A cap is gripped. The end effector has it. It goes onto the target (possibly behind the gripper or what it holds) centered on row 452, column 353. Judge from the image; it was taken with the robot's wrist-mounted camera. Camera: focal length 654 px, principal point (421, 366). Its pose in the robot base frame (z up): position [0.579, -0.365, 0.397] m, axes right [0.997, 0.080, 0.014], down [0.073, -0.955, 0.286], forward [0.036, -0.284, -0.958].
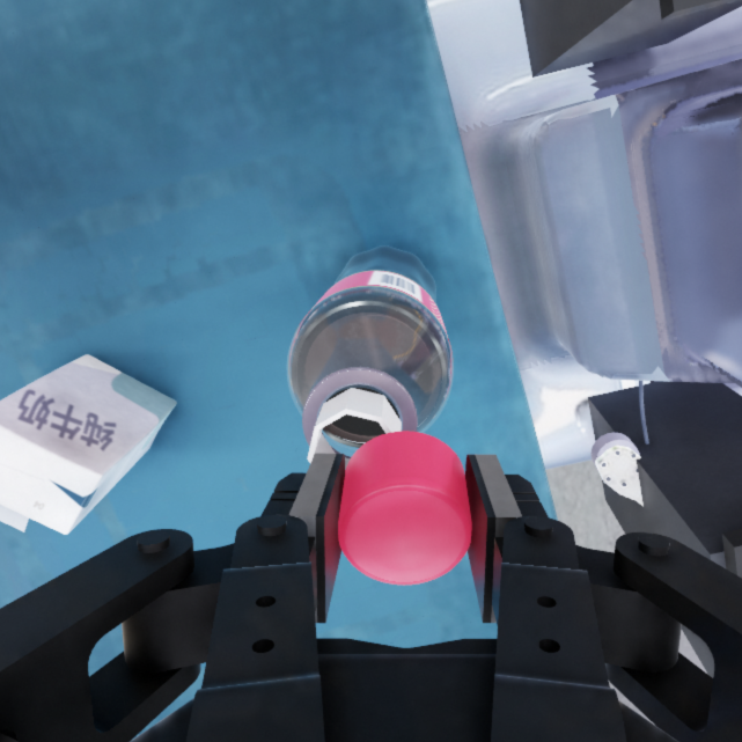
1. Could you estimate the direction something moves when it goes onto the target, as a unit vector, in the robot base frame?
[0.00, 0.00, -1.00]
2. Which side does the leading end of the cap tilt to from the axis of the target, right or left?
left
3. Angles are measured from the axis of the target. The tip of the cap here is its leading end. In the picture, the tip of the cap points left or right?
left
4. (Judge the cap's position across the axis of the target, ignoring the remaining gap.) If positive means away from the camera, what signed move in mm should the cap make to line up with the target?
-1 mm
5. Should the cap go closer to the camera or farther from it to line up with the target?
Closer
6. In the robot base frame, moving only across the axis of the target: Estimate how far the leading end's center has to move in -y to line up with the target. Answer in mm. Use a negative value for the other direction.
-1
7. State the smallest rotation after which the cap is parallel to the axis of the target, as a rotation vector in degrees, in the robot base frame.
[-10, -1, 0]
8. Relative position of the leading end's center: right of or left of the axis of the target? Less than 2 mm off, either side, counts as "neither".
right
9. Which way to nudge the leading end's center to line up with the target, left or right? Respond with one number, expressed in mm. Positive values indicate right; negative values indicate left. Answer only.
-14
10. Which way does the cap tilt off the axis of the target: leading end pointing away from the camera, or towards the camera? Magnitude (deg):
towards, 10°
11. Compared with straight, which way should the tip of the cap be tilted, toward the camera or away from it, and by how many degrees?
Away from the camera, 10°
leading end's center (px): (404, 482)
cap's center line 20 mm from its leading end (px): (405, 537)
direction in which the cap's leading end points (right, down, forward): [-0.03, -0.45, 0.89]
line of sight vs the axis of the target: 25°
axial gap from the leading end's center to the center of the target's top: 12 mm
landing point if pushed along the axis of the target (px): (405, 461)
